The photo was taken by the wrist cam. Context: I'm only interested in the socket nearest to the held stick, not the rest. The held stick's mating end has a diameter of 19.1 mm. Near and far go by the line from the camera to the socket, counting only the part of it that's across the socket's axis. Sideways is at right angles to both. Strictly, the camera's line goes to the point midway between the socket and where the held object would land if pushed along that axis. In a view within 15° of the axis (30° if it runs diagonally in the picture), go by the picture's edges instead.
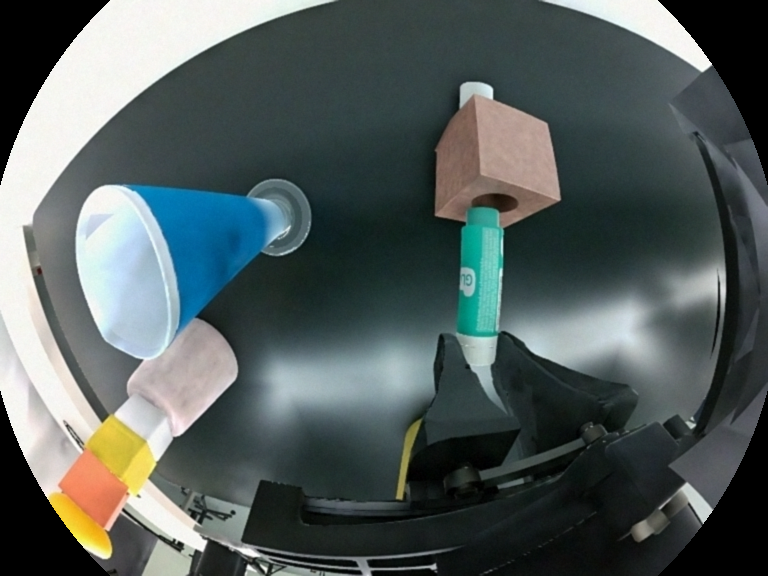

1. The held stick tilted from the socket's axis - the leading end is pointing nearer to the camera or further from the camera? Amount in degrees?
Nearer, 8°
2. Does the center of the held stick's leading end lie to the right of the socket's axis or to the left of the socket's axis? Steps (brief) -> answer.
Leading end at [482, 211], socket at [495, 203]
Gap along the axis ≈ 1.8 mm
Pushed straight in, it lands at [482, 208]
Its miss has a component of 12.7 px to the left
Scale that way ≈ 2.17 px/mm
Offset = 12.7 / 2.17 = 5.9 mm
So: Left
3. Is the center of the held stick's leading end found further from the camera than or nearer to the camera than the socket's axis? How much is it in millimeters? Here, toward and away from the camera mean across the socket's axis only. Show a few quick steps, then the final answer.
Leading end at [482, 211], socket at [495, 203]
Gap along the axis ≈ 1.8 mm
Pushed straight in, it lands at [482, 208]
Its miss has a component of 4.5 px further from the camera
Scale that way ≈ 0.87 px/mm
Offset = 4.5 / 0.87 = 5.2 mm
So: Further, 5.2 mm
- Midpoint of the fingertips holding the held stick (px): [473, 348]
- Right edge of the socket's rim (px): [518, 204]
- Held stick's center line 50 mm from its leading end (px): [478, 321]
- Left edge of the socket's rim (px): [471, 203]
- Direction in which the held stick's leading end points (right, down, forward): [0.05, -1.00, -0.04]
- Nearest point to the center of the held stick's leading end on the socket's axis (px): [495, 207]
